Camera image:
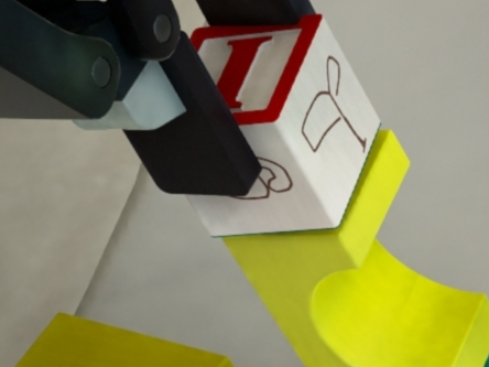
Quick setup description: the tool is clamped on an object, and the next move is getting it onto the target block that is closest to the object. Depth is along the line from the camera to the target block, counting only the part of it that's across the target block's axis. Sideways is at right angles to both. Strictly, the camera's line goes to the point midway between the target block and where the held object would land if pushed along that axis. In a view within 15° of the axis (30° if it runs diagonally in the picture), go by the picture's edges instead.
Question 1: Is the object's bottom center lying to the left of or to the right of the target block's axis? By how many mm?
Left, 1.3 mm
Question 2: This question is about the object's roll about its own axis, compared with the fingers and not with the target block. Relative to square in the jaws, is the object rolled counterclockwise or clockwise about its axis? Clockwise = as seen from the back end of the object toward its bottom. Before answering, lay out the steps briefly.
Across its bottom, its midline runs from [233, 184] to [361, 173]
Square in the fingers, that would run from [236, 177] to [358, 181]
So it's rolled about 7° counterclockwise
So: Counterclockwise
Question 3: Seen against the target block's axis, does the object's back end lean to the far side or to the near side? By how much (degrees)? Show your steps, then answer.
Bottom at [296, 179]
20 mm back along its center line: [255, 108]
If it were straight, that would be at [254, 109]
The difference has a component of 0.0 px to the far side
At about 2.93 px/mm, that's 0.0 / 2.93 = 0.0 mm
Its back end leans asin(0.0 / 20) = 0° that way
So: 0°
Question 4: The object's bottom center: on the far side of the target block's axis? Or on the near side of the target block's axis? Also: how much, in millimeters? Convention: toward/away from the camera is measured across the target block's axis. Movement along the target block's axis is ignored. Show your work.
Bottom at [296, 179], target block at [305, 181]
Gap along the axis ≈ 2.5 mm
Pushed straight on, it lands at [301, 187]
Its miss has a component of 3.6 px to the near side
Scale that way ≈ 2.99 px/mm
Offset = 3.6 / 2.99 = 1.2 mm
So: Near side, 1.2 mm
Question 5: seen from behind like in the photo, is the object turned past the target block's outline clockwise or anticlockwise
anticlockwise
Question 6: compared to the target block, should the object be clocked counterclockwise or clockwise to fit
clockwise
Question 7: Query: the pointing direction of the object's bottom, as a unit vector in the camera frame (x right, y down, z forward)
[0.39, 0.70, 0.61]
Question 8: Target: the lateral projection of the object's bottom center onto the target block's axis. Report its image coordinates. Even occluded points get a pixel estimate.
[300, 172]
